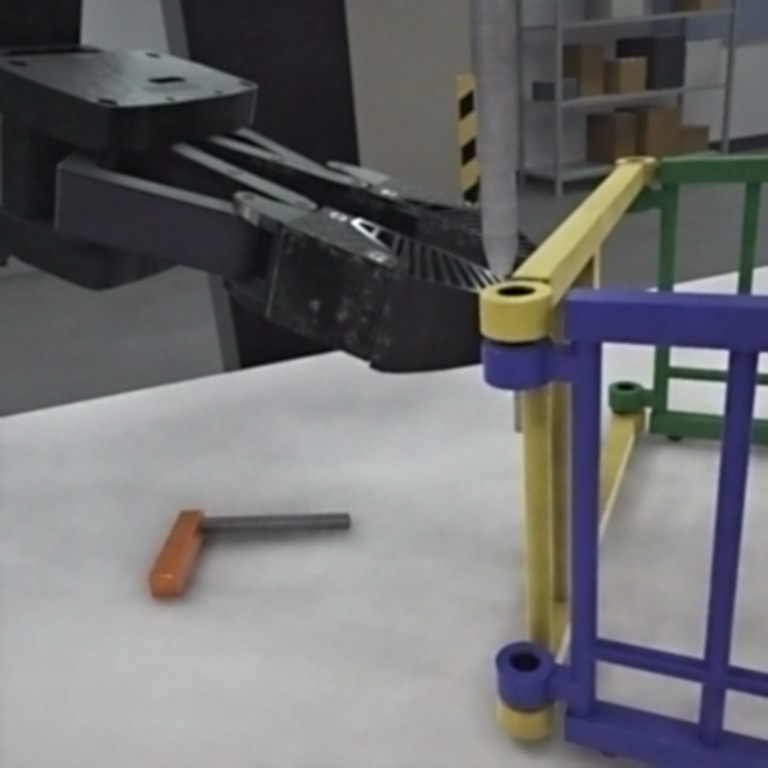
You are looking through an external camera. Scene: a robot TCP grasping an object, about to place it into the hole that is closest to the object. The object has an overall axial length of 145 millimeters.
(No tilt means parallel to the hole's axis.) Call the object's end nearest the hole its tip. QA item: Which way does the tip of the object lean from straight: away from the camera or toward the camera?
The tip leans 2° toward the camera.
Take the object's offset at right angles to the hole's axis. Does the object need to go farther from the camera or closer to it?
Farther from the camera, by 9.6 mm.
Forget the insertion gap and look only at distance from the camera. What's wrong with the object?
Too close to the camera.
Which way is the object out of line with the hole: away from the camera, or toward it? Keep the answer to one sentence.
It is out of line toward the camera.
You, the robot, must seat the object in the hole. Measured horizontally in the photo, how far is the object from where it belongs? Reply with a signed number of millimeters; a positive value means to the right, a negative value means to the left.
-2.6 mm
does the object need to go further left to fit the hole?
no
